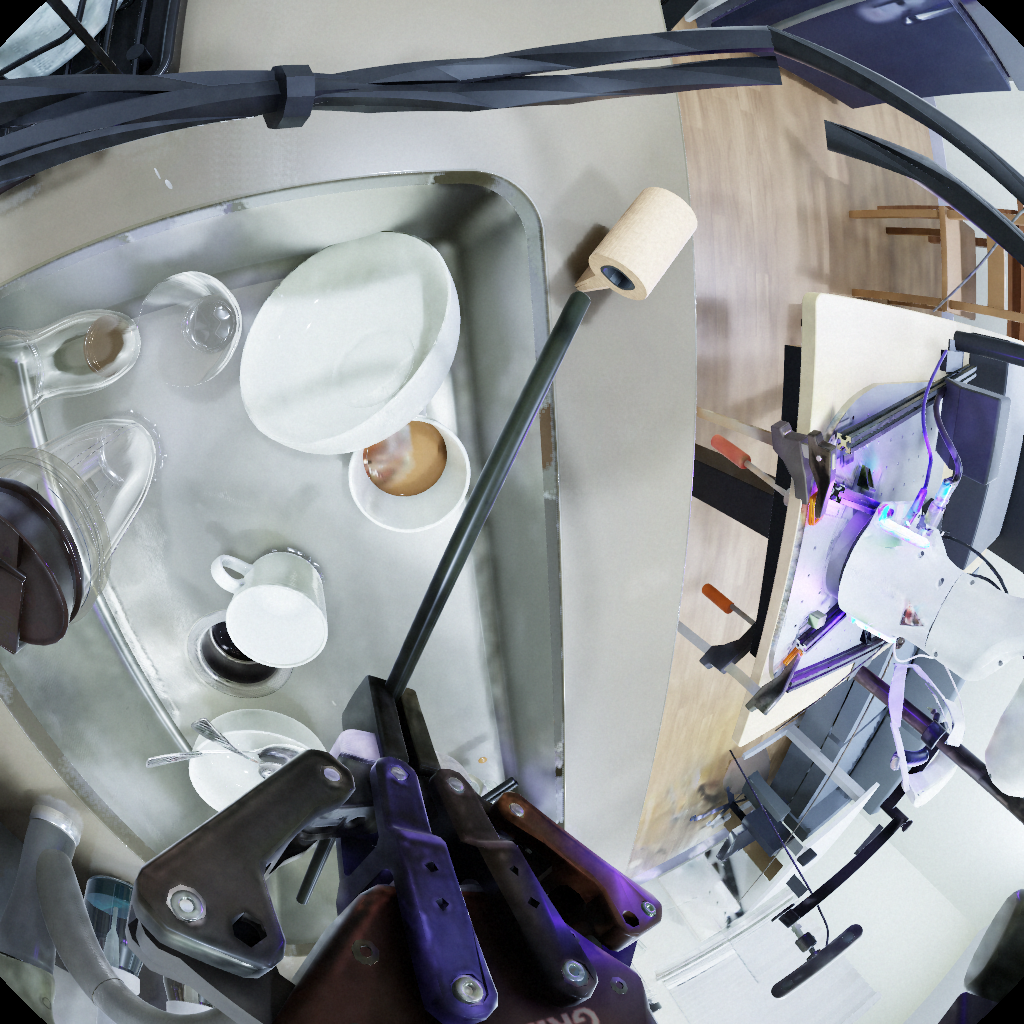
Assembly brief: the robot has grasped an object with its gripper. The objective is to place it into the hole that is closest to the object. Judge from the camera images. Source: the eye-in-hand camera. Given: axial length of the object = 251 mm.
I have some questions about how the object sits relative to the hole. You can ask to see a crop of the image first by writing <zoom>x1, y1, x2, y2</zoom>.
<zoom>510, 200, 680, 370</zoom>
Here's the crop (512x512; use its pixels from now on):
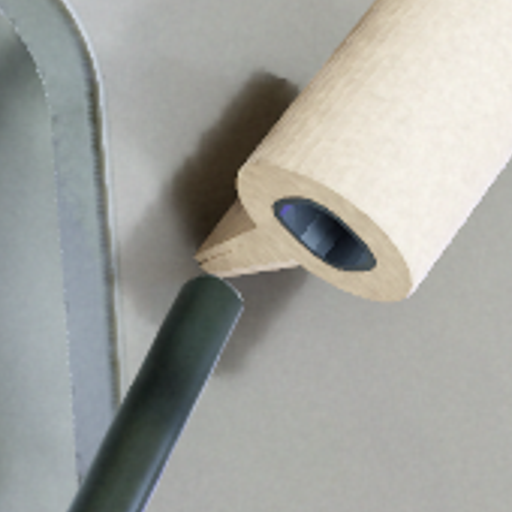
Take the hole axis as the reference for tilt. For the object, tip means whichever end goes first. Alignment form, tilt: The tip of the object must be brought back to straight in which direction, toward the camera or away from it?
The tip must be brought back 20° toward the camera.
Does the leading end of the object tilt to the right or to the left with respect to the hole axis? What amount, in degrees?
Left, 8°
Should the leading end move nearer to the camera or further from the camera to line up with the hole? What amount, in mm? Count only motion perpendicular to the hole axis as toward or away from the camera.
Further, 5.4 mm
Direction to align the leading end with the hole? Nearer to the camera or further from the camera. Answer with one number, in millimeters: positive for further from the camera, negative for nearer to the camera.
+5.4
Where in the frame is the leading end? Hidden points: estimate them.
[215, 291]
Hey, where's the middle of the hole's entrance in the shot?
[323, 235]
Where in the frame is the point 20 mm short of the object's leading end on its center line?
[159, 402]
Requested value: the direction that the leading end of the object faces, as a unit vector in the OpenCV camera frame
[0.41, -0.89, 0.21]
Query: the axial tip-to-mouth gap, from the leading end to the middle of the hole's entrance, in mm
18.2 mm
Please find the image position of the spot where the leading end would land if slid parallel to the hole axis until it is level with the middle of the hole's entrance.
[290, 191]
